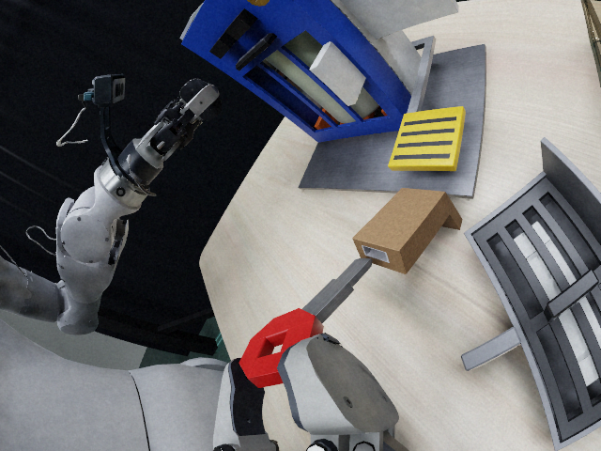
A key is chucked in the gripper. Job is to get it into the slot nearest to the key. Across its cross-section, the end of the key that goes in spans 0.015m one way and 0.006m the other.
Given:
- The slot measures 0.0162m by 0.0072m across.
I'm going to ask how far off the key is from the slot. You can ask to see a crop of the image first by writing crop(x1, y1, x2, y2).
crop(280, 220, 410, 350)
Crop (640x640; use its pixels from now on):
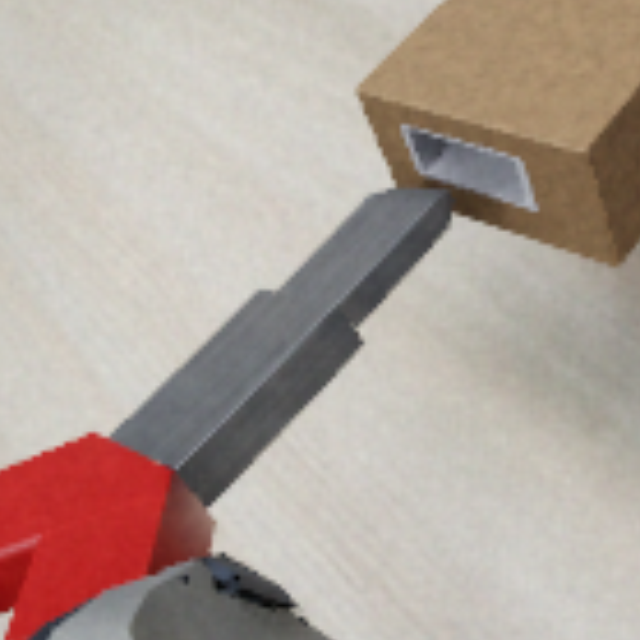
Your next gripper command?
Turn the key 16° clockwise, as seen from its back end. Shift the key 1.5 mm right. Then push it straight in.
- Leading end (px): x=424, y=192
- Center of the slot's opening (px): x=467, y=166
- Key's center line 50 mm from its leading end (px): x=108, y=518
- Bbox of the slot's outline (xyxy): [406, 128, 530, 206]
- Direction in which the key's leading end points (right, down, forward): [0.71, -0.60, 0.37]
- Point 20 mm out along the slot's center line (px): x=355, y=286
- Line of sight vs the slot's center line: 61°
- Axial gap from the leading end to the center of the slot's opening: 6.1 mm
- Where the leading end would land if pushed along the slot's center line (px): x=457, y=158
